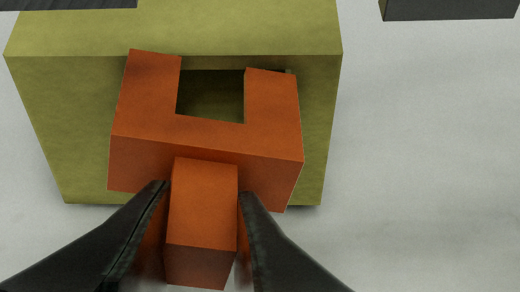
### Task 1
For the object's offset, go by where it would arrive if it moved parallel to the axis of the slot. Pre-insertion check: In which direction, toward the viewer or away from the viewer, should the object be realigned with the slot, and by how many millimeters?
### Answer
Away from the viewer, 9.9 mm

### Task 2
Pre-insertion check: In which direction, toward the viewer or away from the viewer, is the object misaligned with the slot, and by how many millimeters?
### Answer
Toward the viewer, 9.9 mm

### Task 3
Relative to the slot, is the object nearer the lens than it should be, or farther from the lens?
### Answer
Nearer

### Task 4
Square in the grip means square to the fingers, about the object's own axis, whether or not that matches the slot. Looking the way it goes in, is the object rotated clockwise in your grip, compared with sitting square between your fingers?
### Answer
Yes

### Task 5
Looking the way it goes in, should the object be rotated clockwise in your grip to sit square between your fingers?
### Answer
No

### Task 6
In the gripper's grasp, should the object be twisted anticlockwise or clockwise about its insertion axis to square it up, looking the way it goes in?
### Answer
Anticlockwise

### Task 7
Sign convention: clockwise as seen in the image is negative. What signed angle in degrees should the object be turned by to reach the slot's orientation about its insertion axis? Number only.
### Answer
12

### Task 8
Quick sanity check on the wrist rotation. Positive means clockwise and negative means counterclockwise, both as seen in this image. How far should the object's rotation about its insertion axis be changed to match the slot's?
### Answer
-12°

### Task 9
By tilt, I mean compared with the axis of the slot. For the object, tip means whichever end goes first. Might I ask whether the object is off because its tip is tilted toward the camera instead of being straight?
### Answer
No
